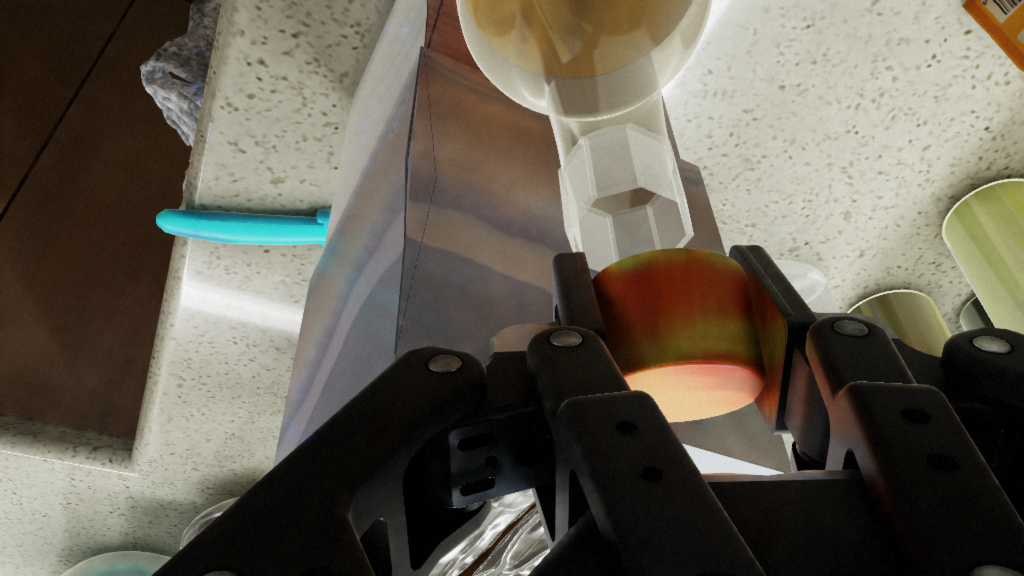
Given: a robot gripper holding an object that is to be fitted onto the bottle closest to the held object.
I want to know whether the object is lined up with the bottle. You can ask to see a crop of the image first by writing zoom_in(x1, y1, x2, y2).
zoom_in(480, 90, 810, 420)
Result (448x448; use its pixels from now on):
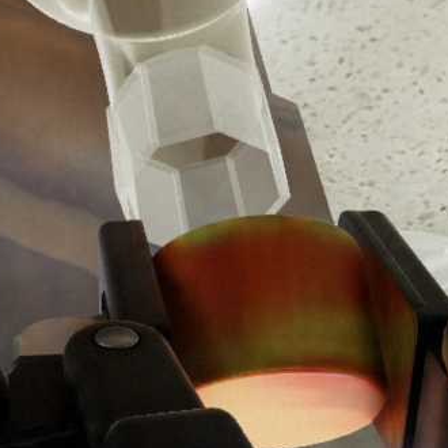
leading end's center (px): (250, 265)
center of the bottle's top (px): (203, 193)
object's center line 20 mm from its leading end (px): (267, 397)
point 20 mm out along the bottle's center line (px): (223, 294)
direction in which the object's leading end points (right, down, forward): [-0.03, -0.89, 0.46]
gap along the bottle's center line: 10 mm
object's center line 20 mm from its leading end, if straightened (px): (275, 375)
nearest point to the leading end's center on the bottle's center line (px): (212, 239)
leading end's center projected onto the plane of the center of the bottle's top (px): (240, 219)
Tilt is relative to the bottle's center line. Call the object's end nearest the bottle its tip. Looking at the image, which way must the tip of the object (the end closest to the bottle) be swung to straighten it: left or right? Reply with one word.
left
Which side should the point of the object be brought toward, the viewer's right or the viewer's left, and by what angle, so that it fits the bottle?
The viewer's left, 4°
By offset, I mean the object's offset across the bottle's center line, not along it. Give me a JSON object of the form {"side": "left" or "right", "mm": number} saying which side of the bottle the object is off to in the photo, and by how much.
{"side": "right", "mm": 5}
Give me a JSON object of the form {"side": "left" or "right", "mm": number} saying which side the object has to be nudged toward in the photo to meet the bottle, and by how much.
{"side": "left", "mm": 5}
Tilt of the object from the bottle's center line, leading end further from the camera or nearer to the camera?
nearer
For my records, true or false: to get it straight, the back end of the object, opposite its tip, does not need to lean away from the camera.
True
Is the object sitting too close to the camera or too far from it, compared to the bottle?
Too far
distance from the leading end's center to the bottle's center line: 8 mm
